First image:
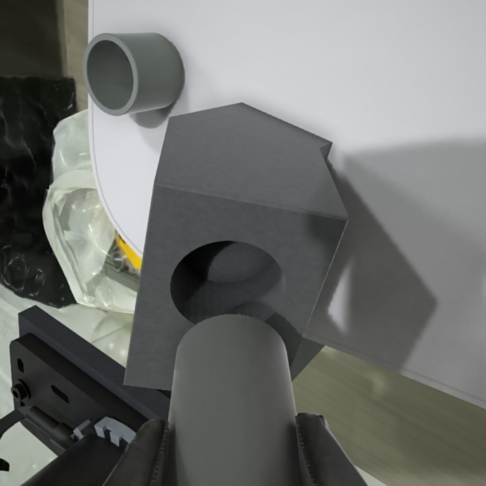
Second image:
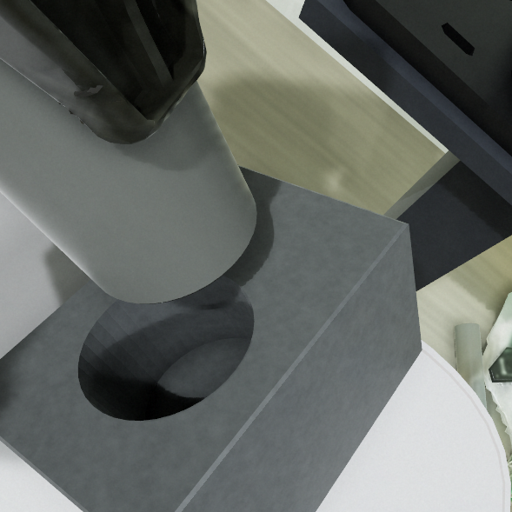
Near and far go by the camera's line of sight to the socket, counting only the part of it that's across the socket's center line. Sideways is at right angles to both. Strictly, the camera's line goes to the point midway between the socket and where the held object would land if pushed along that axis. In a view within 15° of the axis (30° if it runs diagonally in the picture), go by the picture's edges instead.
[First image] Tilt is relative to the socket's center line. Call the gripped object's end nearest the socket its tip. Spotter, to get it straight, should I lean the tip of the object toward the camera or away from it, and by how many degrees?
Toward the camera, 4.5°
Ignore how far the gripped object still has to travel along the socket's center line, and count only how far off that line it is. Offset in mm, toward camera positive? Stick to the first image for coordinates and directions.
-11.9 mm
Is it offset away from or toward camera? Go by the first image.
Away
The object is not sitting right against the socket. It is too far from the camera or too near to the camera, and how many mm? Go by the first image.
Too far from the camera, by 11.9 mm.
